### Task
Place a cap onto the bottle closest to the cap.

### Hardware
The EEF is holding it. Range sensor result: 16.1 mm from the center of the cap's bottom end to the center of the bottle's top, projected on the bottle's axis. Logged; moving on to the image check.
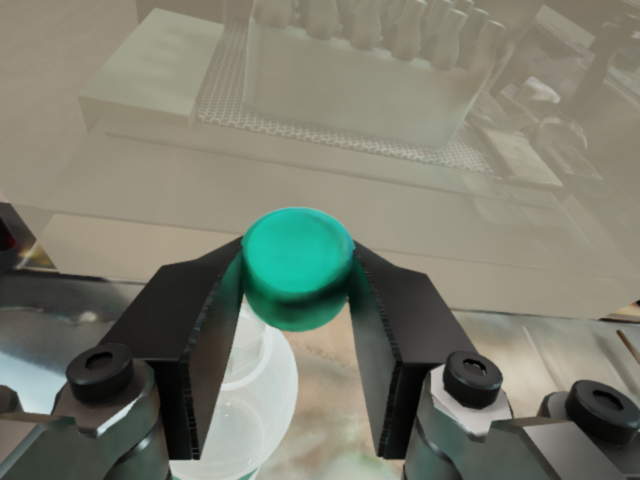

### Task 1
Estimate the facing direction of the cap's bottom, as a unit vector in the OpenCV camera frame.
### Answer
[-0.07, 0.60, 0.79]
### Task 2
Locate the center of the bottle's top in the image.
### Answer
[228, 318]
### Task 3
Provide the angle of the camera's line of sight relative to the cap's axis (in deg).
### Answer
30
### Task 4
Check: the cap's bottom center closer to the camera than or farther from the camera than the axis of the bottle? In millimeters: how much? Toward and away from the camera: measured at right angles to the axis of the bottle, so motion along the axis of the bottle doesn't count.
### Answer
6.9 mm farther
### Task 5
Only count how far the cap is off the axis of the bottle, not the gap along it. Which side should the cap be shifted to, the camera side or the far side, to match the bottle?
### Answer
The camera side, 6.9 mm.
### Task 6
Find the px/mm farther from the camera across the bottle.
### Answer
3.0
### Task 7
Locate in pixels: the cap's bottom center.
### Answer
[297, 282]
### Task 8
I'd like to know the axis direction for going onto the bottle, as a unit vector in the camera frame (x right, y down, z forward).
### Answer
[-0.24, 0.66, 0.72]
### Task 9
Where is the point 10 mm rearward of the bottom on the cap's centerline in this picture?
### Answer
[297, 263]
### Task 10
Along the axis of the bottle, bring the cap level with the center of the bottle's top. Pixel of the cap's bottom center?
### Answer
[287, 310]
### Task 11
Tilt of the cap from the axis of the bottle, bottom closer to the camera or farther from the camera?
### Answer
farther
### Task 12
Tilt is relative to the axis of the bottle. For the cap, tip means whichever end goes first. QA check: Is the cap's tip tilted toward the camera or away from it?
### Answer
The tip is tilted 6° away from the camera.
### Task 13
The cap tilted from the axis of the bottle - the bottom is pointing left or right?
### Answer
right
